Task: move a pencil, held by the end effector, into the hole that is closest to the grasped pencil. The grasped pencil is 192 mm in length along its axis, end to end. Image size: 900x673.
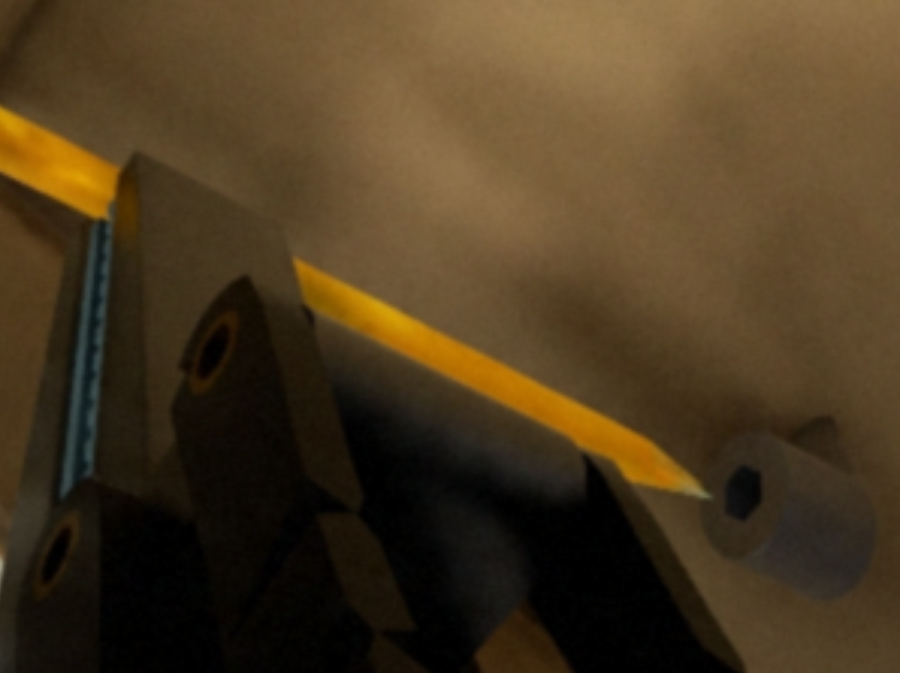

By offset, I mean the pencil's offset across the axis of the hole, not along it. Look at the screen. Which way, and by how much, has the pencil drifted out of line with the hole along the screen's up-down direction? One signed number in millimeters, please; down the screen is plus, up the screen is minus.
+3.0 mm
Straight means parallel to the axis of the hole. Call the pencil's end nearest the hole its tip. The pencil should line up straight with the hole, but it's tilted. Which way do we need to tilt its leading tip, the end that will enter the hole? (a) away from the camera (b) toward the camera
b
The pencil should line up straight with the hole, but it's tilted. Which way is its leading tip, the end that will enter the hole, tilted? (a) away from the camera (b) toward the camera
a
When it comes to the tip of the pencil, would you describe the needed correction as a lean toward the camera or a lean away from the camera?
Toward
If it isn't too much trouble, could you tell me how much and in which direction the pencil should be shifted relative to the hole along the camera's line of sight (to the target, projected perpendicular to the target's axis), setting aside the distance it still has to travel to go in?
3.0 mm away from the camera
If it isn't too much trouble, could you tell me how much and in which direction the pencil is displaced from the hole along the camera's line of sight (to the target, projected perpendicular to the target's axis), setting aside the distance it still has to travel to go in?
3.0 mm toward the camera
